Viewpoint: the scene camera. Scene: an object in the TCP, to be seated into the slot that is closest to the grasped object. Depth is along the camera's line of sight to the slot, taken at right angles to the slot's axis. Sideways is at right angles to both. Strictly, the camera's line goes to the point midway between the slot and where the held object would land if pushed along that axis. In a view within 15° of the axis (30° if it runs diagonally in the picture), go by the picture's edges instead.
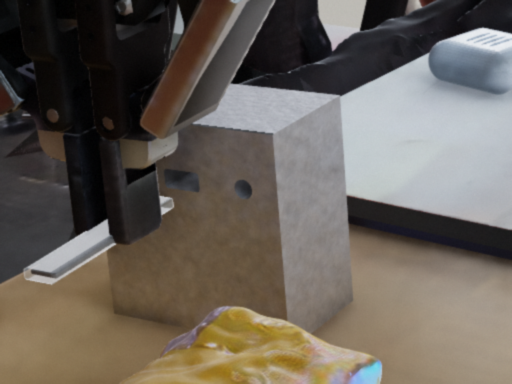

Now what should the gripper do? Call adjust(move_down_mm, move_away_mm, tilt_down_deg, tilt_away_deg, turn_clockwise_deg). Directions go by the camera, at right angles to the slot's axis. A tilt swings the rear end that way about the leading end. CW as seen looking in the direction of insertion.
adjust(-2.4, -3.6, -1, 0, -1)
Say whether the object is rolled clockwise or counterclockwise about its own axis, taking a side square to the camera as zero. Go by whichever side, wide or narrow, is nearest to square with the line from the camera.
clockwise
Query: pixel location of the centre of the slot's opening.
[181, 180]
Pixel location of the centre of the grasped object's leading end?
[160, 200]
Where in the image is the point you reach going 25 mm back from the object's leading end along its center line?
[118, 226]
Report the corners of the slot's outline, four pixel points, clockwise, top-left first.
[163, 168], [198, 173], [200, 192], [165, 187]
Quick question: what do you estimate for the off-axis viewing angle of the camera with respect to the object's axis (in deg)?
42
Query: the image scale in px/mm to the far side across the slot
2.1
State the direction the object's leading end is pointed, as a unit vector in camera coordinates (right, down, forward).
[0.52, -0.35, 0.78]
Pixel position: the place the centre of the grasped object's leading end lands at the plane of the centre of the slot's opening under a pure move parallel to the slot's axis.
[178, 190]
